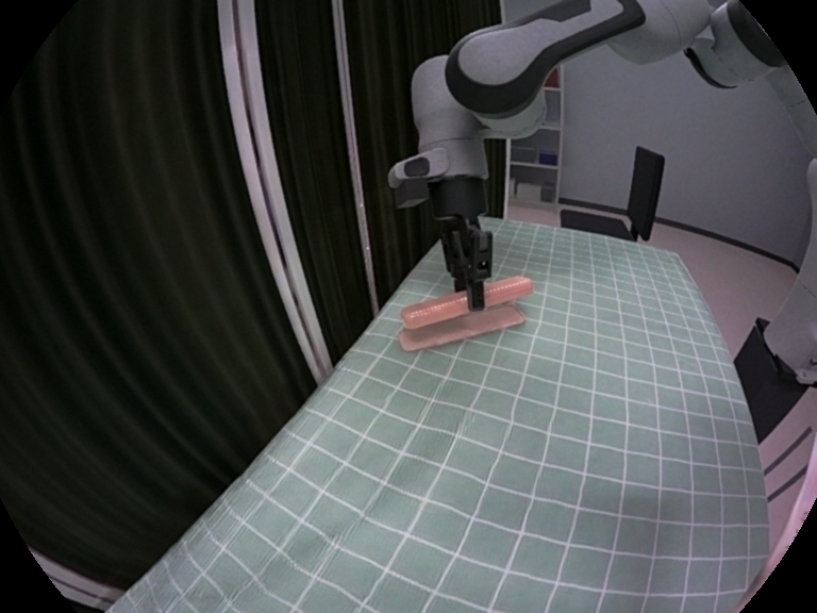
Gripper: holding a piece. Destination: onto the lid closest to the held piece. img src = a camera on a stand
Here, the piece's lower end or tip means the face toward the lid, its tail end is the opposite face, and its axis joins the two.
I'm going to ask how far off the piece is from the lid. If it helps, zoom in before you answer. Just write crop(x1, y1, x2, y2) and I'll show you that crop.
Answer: crop(390, 210, 640, 460)
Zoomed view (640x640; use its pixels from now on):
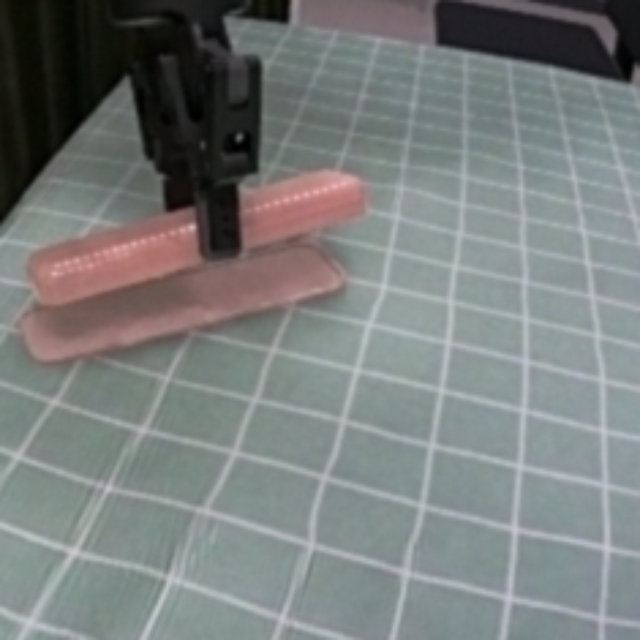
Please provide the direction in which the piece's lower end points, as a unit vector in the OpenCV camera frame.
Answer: [0.23, 0.94, 0.24]
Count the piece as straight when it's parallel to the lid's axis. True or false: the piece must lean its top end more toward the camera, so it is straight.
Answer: True
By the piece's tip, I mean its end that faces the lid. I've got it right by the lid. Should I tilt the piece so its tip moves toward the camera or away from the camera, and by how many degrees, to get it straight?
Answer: Tip away from the camera, 19°
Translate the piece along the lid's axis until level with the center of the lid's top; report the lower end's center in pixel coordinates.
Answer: (203, 298)
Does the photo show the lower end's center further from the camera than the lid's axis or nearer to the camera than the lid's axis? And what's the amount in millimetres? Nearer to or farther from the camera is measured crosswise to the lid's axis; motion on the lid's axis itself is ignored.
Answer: Hard to tell from this view: probably between 5.0 mm nearer and 6.0 mm further. I'd look again from closer, or from another side.
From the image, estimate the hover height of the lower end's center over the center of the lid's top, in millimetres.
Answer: 34.9
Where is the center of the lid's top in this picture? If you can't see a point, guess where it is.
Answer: (189, 294)
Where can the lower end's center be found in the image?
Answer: (206, 249)
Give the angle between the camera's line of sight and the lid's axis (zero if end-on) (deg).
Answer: 51
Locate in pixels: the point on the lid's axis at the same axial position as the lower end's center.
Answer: (191, 245)
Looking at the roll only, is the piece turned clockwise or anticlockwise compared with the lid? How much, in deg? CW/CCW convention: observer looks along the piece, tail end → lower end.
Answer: 1 deg clockwise
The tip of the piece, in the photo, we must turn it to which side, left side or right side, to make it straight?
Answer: left
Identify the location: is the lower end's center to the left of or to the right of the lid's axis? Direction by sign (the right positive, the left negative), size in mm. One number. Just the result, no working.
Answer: 8.3
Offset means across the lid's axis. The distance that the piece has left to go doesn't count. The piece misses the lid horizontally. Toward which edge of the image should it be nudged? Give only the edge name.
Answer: left
